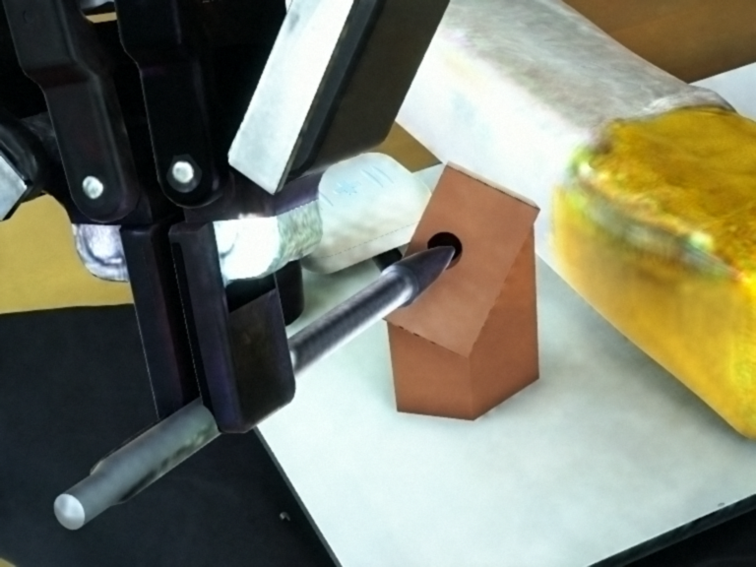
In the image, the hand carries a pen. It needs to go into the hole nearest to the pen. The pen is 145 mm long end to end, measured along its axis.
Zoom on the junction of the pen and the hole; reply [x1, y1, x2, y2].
[380, 180, 510, 310]
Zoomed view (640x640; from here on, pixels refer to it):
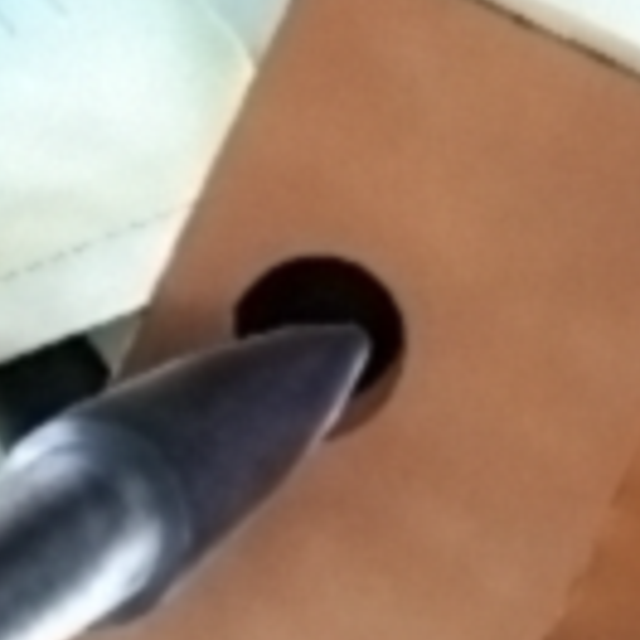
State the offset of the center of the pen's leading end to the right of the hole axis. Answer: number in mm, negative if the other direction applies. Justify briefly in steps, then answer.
Leading end at [351, 343], hole at [314, 348]
Gap along the axis ≈ 1.9 mm
Pushed straight in, it lands at [352, 340]
Its miss has a component of 37.5 px to the right
Scale that way ≈ 20.44 px/mm
Offset = 37.5 / 20.44 = 1.8 mm
=> 1.8
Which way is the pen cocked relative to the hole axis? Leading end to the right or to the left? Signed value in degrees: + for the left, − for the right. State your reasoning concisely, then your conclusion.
Leading end at [351, 343]
30 mm back along its center line: [82, 526]
If it were straight, that would be at [344, 406]
The difference has a component of 264.1 px to the left
At about 22.39 px/mm, that's 264.1 / 22.39 = 11.8 mm
Its tail end leans asin(11.8 / 30) = 23° that way, so its leading end points to the right
=> -23
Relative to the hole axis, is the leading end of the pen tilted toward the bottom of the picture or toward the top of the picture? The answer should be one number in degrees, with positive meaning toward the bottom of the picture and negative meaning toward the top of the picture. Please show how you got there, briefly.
Leading end at [351, 343]
30 mm back along its center line: [82, 526]
If it were straight, that would be at [344, 406]
The difference has a component of 129.7 px toward the bottom of the picture
At about 22.25 px/mm, that's 129.7 / 22.25 = 5.8 mm
Its tail end leans asin(5.8 / 30) = 11° that way, so its leading end points toward the top of the picture
=> -11
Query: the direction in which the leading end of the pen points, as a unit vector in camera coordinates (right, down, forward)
[0.45, -0.29, 0.84]
